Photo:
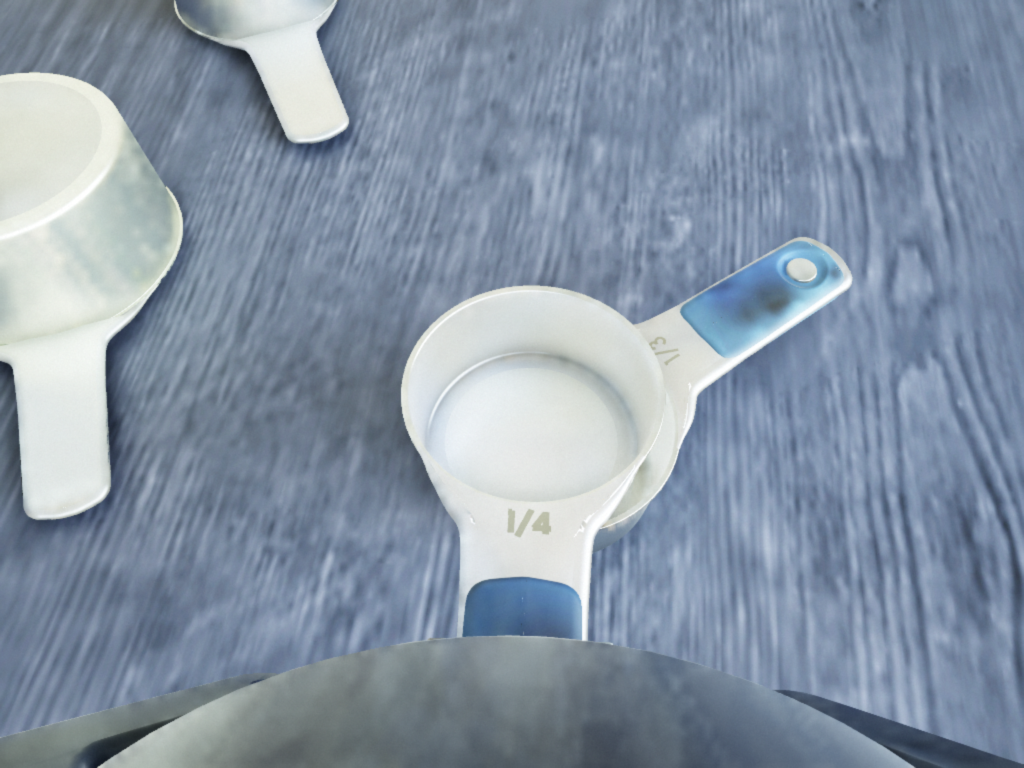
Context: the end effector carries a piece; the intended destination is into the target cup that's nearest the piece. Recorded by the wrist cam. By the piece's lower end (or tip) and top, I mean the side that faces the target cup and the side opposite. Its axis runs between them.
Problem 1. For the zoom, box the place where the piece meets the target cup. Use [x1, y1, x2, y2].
[260, 220, 800, 760]
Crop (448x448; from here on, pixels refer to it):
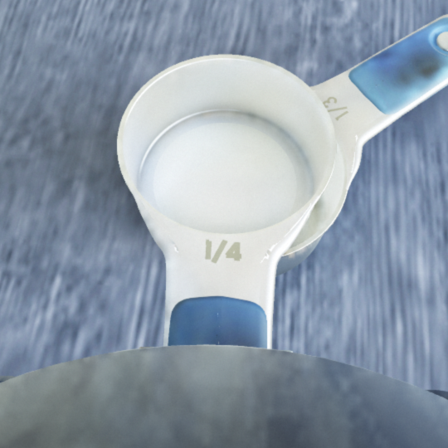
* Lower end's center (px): (224,183)
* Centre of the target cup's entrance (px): (247,166)
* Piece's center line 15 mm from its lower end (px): (226,157)
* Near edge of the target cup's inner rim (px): (245,256)
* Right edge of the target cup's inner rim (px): (344,169)
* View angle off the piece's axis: 29°
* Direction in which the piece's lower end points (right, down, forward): [0.00, 0.55, 0.84]
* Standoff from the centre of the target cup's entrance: 11.4 mm
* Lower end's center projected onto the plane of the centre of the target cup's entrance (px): (224,200)
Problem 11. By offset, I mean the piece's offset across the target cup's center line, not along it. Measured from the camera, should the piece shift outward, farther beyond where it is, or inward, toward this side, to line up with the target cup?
Outward
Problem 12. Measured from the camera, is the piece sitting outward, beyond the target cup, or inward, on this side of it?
Inward
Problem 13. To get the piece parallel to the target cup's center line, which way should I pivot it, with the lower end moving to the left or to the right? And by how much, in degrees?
1° right
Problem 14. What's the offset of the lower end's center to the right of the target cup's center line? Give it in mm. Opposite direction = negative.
-7.1
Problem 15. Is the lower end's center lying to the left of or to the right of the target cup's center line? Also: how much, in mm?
7.1 mm left
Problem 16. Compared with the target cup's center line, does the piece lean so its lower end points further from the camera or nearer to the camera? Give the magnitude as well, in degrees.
1° nearer
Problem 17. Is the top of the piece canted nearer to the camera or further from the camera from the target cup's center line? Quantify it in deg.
1° further
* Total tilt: 2°
